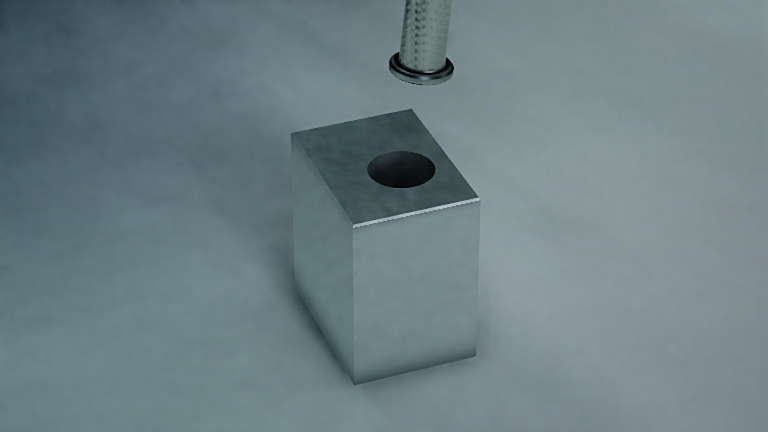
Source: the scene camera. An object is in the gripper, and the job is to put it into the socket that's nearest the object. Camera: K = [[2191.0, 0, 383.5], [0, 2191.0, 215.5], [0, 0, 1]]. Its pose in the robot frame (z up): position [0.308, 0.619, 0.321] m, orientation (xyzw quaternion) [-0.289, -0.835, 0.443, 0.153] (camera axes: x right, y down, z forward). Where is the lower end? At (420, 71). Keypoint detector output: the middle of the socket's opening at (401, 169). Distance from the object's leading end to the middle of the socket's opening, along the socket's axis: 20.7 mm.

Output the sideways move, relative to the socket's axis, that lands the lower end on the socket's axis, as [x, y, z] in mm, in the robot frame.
[9.5, 4.8, 0.0]
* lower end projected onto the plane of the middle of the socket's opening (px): (420, 147)
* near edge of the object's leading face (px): (421, 85)
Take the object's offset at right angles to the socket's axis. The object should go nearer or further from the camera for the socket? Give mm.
Nearer, 9.7 mm.
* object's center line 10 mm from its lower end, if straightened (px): (421, 33)
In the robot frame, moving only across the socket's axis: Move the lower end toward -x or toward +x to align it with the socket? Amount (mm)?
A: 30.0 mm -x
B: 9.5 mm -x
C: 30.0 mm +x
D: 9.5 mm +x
D
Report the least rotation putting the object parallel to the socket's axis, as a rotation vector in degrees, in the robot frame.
[1, 7, 0]
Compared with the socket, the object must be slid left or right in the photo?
Left
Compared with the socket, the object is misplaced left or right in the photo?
Right
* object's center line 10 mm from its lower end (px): (425, 31)
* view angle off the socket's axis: 57.1 degrees
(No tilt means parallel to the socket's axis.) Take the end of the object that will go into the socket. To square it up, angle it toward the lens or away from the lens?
Away from the lens
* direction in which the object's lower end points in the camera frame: [-0.10, 0.86, 0.50]
